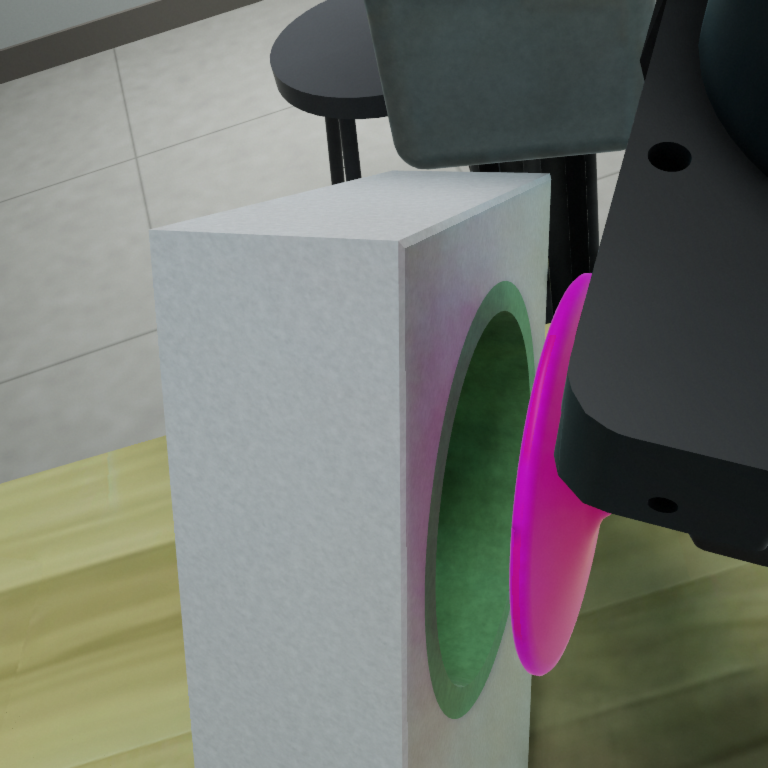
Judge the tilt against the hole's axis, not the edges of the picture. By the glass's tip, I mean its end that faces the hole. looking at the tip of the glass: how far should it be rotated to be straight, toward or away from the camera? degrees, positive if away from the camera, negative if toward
-3°

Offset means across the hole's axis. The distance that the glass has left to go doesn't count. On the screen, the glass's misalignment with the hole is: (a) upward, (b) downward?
(a) upward

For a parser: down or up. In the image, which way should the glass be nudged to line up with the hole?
down

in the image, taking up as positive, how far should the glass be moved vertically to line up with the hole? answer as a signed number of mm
-7 mm

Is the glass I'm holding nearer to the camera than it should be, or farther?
It's nearer than it should be.

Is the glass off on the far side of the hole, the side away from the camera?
No

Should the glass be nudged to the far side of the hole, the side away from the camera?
Yes
